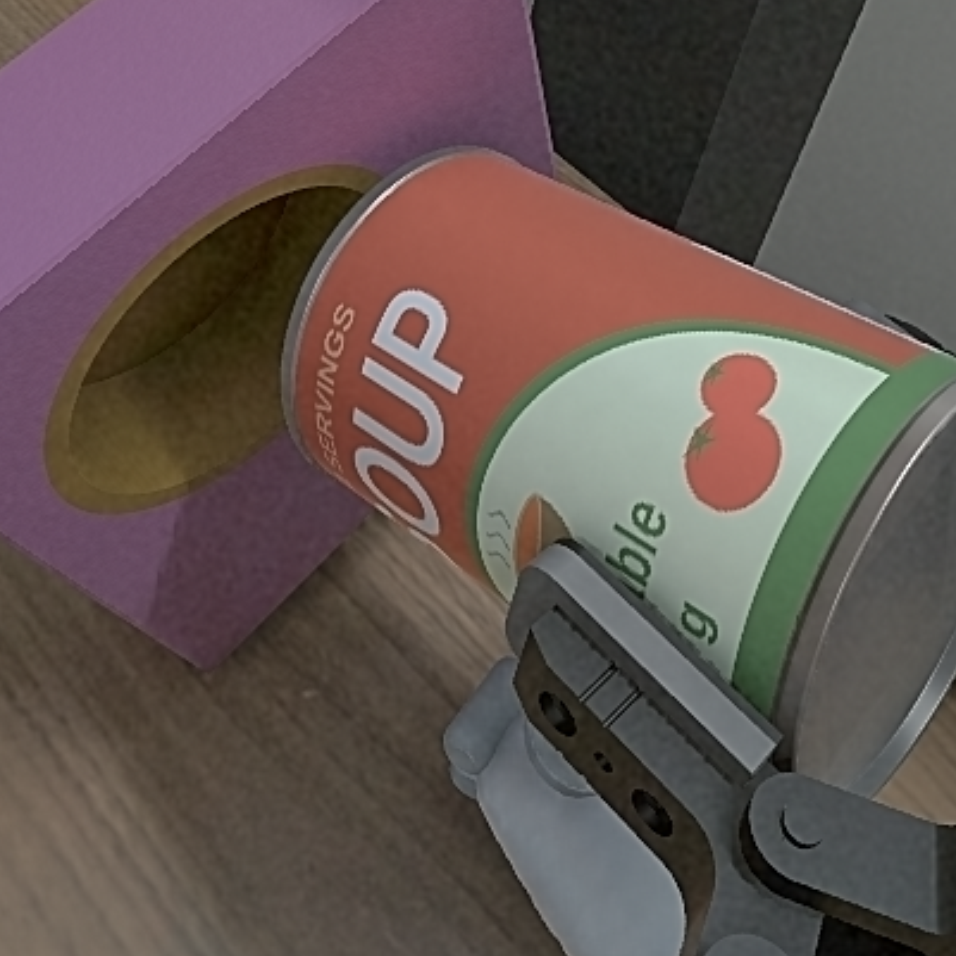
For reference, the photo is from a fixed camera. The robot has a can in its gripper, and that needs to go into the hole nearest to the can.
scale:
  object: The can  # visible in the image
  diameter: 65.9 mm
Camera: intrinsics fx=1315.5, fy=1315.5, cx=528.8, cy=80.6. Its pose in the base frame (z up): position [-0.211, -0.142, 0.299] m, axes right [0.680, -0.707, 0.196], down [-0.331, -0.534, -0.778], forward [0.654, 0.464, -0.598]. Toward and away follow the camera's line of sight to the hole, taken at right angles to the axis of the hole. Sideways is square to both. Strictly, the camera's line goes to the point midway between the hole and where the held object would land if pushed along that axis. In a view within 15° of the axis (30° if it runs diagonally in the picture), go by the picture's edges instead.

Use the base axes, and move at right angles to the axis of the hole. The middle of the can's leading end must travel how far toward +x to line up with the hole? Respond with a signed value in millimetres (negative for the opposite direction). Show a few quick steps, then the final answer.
Move toward the bottom of the picture ≈ 25.8 mm, along [-0.84, 0.00, -0.54]
Move further from the camera ≈ -15.8 mm, along [0.54, 0.00, -0.84]
x: 25.8 × -0.84 + -15.8 × 0.54 = -30.2 mm
Answer: -30.2
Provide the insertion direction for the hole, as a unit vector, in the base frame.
[0.00, 1.00, 0.00]
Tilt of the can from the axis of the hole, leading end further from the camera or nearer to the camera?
further
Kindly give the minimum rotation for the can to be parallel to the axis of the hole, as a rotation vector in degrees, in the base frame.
[17, 0, 0]
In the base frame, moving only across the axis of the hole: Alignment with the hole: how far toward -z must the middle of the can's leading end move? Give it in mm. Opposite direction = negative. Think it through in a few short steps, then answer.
Move toward the bottom of the picture ≈ 25.8 mm, along [-0.84, 0.00, -0.54]
Move further from the camera ≈ -15.8 mm, along [0.54, 0.00, -0.84]
z: 25.8 × -0.54 + -15.8 × -0.84 = -0.7 mm
Answer: +0.7
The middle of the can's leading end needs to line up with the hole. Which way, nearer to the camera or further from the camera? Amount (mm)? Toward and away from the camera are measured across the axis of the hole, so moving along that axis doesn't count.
nearer, 15.8 mm
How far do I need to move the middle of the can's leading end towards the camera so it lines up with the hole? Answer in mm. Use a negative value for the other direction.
+15.8
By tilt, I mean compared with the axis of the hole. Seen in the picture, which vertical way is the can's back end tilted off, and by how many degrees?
Up, 9°
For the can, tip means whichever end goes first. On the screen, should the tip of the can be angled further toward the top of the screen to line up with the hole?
Yes
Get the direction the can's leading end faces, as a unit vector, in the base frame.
[0.00, 0.95, -0.30]
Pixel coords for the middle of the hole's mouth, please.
(242, 342)
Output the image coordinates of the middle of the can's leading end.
(423, 314)
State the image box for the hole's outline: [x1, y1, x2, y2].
[69, 186, 387, 493]
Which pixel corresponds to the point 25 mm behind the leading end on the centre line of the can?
(521, 370)
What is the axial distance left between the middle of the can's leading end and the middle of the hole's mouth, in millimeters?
14.4 mm
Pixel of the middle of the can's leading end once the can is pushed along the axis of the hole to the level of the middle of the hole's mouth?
(373, 267)
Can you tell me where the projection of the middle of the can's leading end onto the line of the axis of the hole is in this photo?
(293, 395)
